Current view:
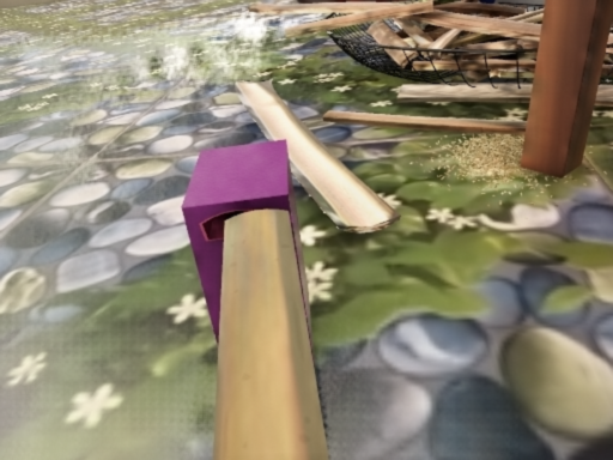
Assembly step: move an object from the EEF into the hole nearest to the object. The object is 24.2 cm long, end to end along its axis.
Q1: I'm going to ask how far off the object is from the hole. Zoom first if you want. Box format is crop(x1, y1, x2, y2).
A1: crop(130, 80, 410, 360)
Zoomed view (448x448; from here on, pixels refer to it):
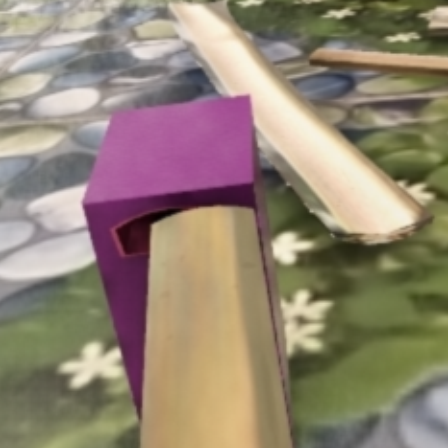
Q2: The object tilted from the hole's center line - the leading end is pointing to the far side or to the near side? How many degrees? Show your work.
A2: Leading end at x=203, y=221
50 mm back along its center line: x=211, y=364
If it were straight, that would be at x=193, y=362
The difference has a component of 0.7 px to the far side
At about 4.89 px/mm, that's 0.7 / 4.89 = 0.1 mm
Its rear end leans asin(0.1 / 50) = 0° that way
Final answer: 0°
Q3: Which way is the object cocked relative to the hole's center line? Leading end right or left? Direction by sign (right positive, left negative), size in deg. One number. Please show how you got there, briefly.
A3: Leading end at x=203, y=221
50 mm back along its center line: x=211, y=364
If it were straight, that would be at x=193, y=362
The difference has a component of 18.5 px right
At about 6.08 px/mm, that's 18.5 / 6.08 = 3.0 mm
Its rear end leans asin(3.0 / 50) = 3° that way, so its leading end points left
Final answer: -3
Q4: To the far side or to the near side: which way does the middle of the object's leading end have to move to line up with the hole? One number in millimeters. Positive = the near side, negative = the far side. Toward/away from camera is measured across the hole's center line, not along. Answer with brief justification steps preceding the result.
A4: Leading end at x=203, y=221, hole at x=173, y=228
Gap along the axis ≈ 5.3 mm
Pushed straight in, it lands at x=204, y=210
Its miss has a component of 22.0 px to the near side
Scale that way ≈ 4.01 px/mm
Offset = 22.0 / 4.01 = 5.5 mm
Final answer: -5.5
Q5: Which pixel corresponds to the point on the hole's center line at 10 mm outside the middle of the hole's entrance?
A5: x=170, y=251
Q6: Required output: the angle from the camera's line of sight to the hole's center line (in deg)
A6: 29°
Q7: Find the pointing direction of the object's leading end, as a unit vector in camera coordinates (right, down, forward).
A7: [-0.10, -0.49, 0.86]
